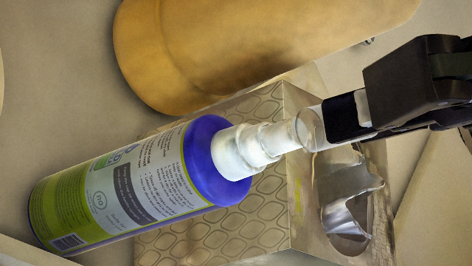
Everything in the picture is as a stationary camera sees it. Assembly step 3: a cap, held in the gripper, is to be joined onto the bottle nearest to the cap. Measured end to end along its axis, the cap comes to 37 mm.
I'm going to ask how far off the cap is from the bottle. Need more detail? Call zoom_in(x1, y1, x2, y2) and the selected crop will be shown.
zoom_in(280, 80, 380, 180)
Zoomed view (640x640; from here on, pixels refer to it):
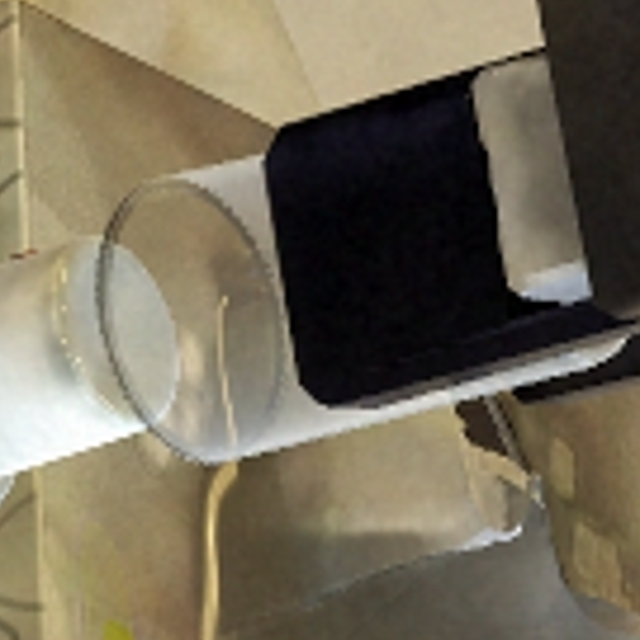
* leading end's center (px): (190, 320)
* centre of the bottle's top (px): (122, 329)
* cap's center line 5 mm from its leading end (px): (239, 308)
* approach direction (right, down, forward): [-0.75, 0.28, 0.60]
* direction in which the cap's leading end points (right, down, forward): [-0.73, 0.19, 0.66]
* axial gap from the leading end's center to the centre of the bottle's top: 3.9 mm
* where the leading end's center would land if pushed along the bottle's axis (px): (151, 334)
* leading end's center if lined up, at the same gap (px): (161, 315)
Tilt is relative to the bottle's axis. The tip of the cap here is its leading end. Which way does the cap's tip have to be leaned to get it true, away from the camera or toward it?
Toward
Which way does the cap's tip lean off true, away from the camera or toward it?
Away
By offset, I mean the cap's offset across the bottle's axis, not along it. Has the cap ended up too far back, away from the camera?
Yes
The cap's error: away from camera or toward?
Away from the camera.
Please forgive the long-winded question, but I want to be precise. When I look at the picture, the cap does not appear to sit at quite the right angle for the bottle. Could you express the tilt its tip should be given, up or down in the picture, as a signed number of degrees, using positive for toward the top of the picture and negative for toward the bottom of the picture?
-4.7°
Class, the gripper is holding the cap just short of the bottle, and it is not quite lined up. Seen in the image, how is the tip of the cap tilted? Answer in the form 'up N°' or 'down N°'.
up 4.7°
